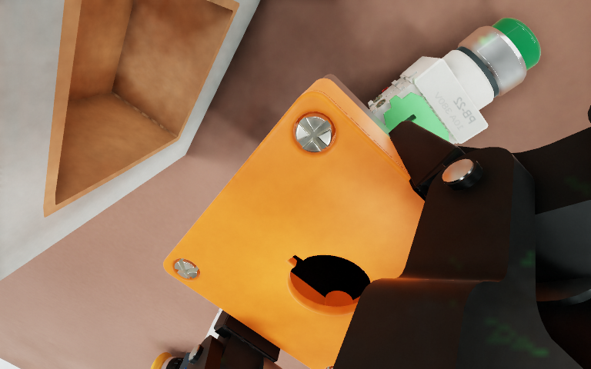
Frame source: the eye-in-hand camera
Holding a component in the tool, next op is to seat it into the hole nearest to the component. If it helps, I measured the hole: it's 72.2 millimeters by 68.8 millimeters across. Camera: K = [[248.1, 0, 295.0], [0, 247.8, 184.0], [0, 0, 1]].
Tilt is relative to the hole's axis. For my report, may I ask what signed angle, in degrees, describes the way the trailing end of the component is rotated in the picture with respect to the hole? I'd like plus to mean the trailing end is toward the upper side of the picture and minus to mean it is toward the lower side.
-5°
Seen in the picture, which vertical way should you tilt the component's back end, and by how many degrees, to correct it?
Up, 5°
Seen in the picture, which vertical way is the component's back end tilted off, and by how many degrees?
Down, 5°
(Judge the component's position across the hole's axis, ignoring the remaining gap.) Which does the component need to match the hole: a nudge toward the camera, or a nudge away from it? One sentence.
It needs a nudge away from the camera.
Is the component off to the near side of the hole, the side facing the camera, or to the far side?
near
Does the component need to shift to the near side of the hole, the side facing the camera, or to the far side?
far
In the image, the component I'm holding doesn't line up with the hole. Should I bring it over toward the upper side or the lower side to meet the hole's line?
lower
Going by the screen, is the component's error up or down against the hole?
The error is up on the screen.
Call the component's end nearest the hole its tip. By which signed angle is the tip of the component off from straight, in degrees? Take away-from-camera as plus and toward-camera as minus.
-2°
